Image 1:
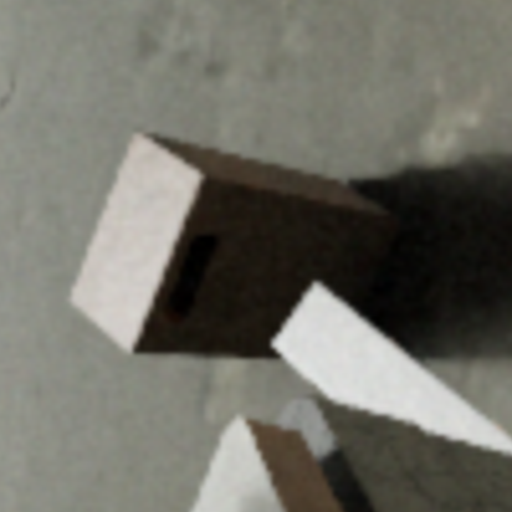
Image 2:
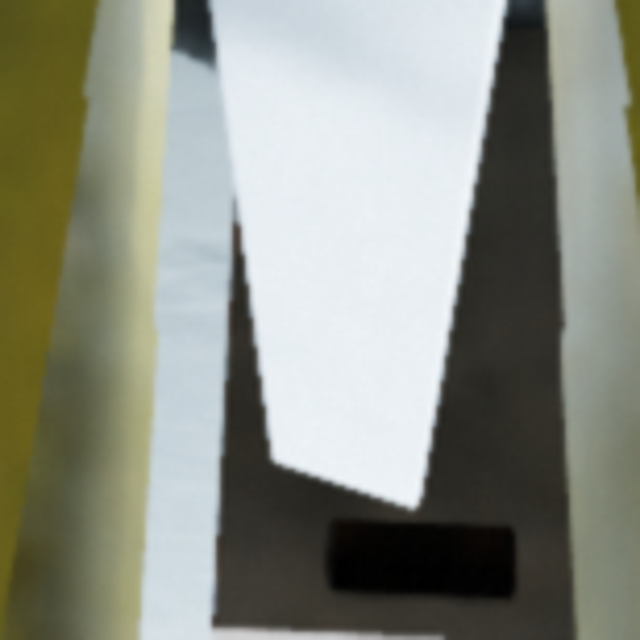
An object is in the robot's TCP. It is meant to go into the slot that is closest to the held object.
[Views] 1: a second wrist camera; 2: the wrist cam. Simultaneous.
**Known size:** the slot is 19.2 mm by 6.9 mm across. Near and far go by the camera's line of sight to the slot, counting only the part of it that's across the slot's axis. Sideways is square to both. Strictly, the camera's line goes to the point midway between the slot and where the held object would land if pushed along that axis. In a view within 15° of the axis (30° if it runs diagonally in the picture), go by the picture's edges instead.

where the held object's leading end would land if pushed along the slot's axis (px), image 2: (353, 552)
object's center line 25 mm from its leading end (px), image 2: (347, 428)
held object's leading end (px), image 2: (346, 474)
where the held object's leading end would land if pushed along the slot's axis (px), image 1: (203, 247)
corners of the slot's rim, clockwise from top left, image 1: (195, 232), (220, 236), (184, 323), (159, 321)
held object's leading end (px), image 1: (296, 314)
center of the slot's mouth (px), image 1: (190, 278)

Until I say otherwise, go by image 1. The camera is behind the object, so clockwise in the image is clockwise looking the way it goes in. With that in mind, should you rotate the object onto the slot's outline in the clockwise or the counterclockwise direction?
Rotate it in the counterclockwise direction.
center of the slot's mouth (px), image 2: (420, 558)

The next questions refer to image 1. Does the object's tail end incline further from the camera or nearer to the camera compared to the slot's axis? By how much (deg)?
6° nearer
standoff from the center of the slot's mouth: 27.9 mm
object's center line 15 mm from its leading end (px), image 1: (345, 356)
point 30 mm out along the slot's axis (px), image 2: (419, 474)

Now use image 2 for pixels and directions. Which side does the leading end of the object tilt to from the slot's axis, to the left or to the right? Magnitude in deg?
1° left
